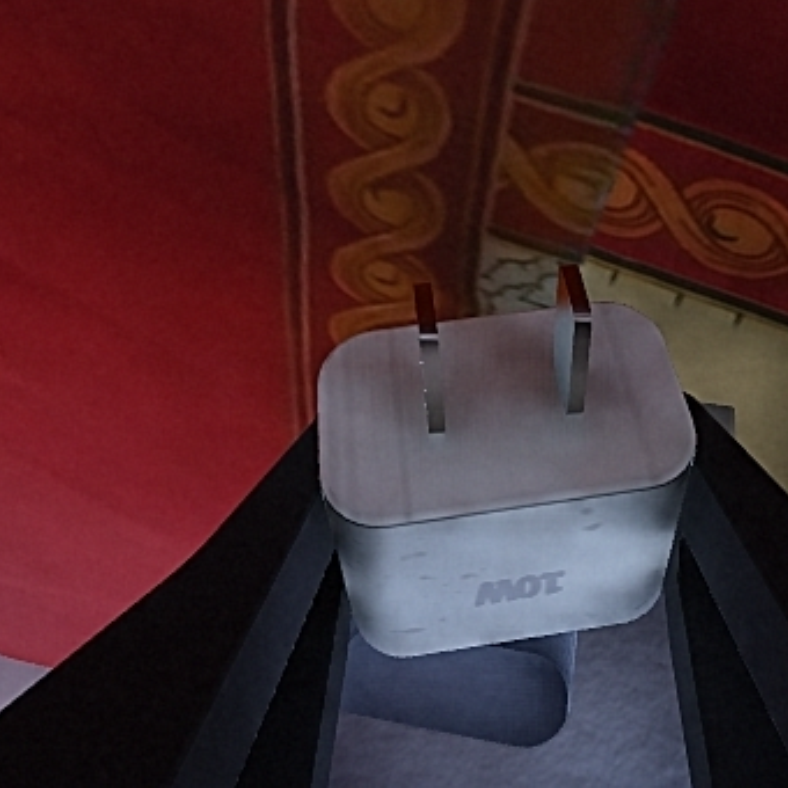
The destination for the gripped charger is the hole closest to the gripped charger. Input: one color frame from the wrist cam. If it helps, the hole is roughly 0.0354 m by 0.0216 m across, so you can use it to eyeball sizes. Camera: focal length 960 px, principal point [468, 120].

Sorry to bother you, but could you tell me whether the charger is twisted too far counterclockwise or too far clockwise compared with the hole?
Counterclockwise

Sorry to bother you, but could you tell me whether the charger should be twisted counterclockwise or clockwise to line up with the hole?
Clockwise

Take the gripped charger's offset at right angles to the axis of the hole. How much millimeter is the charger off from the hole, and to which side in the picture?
8.1 mm to the right

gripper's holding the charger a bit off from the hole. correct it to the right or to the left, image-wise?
to the left

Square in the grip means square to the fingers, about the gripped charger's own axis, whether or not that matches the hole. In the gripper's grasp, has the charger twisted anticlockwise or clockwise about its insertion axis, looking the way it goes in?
Anticlockwise
